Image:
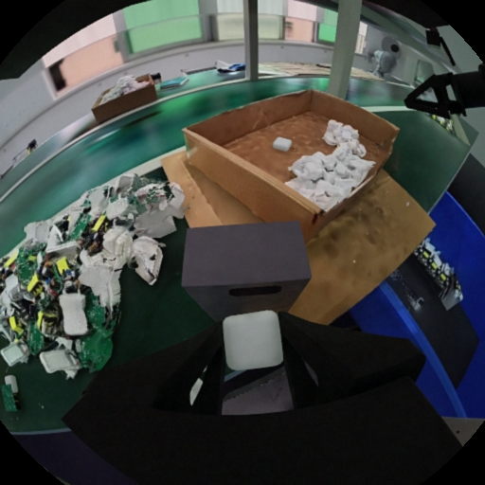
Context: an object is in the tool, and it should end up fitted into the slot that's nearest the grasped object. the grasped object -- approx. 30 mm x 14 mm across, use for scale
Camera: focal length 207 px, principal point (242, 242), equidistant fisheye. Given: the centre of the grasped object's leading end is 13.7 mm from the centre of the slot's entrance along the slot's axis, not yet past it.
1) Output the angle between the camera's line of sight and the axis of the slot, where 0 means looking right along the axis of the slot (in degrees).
72.0°
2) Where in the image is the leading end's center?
(249, 313)
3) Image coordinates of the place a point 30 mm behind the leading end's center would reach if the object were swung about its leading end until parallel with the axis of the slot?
(252, 368)
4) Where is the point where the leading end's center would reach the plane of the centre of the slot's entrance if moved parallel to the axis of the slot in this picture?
(247, 290)
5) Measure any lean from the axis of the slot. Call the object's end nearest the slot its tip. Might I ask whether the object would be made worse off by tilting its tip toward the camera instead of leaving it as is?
Yes
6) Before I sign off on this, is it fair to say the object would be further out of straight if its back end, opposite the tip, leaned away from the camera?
Yes
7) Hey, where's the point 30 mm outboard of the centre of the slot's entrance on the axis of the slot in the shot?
(259, 343)
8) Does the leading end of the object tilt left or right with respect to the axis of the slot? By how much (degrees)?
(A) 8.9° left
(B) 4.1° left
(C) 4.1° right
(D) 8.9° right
B
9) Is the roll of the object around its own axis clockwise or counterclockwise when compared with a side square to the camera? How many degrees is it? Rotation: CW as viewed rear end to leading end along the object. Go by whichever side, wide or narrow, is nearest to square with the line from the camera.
counterclockwise, 7.7°
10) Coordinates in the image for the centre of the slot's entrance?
(255, 291)
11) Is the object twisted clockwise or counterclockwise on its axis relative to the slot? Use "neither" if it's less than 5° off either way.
counterclockwise
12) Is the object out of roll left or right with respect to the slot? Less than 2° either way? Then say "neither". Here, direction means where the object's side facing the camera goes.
left
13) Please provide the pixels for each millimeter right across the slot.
1.7
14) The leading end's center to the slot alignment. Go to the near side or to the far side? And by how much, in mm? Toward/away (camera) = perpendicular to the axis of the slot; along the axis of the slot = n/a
far side, 2.9 mm
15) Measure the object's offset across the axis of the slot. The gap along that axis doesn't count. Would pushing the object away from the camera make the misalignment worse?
No
